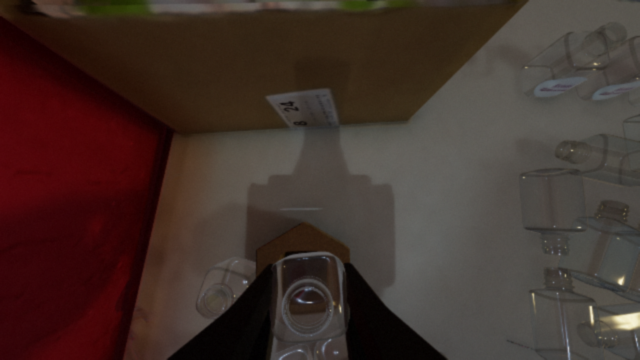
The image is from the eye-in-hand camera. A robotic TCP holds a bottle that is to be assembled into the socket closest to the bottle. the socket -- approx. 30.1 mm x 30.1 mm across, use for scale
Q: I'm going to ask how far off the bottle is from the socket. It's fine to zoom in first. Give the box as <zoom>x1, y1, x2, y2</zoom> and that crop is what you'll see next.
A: <zoom>200, 180, 380, 360</zoom>
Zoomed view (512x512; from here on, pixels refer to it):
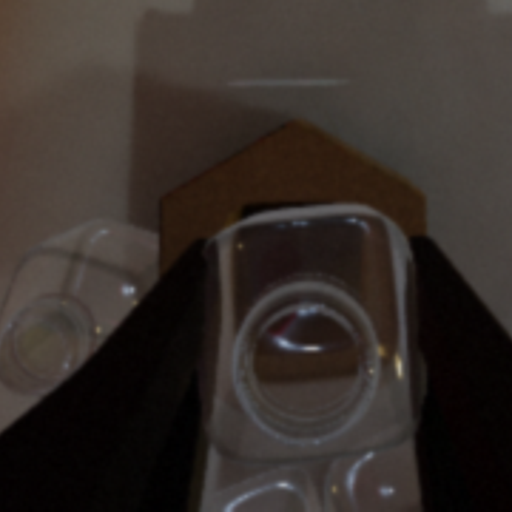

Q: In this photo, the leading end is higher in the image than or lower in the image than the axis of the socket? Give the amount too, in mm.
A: 2.1 mm higher

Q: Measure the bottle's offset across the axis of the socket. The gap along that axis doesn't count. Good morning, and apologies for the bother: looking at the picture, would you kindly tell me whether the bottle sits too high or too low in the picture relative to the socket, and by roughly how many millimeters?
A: Too high, by 2.1 mm

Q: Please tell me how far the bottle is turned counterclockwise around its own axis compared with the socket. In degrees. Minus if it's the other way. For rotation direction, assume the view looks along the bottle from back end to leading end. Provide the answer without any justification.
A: 5

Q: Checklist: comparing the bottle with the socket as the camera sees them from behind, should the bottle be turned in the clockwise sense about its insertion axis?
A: Yes

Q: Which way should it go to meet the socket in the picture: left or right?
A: Left

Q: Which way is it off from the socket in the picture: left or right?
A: Right

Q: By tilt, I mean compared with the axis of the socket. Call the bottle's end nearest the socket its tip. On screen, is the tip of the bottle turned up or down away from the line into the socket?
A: down

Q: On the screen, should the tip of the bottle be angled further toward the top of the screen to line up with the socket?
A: Yes

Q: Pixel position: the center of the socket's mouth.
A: (292, 277)

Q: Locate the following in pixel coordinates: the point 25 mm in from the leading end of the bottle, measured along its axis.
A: (311, 313)

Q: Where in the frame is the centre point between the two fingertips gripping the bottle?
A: (313, 270)

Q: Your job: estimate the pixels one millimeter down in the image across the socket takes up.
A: 5.1

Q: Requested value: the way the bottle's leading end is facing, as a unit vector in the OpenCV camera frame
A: [-0.02, 0.23, 0.97]

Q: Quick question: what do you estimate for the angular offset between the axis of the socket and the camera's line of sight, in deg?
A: 12

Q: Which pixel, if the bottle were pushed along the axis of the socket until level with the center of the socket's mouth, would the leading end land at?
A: (317, 266)

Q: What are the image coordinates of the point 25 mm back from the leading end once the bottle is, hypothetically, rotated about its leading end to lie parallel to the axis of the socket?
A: (309, 329)
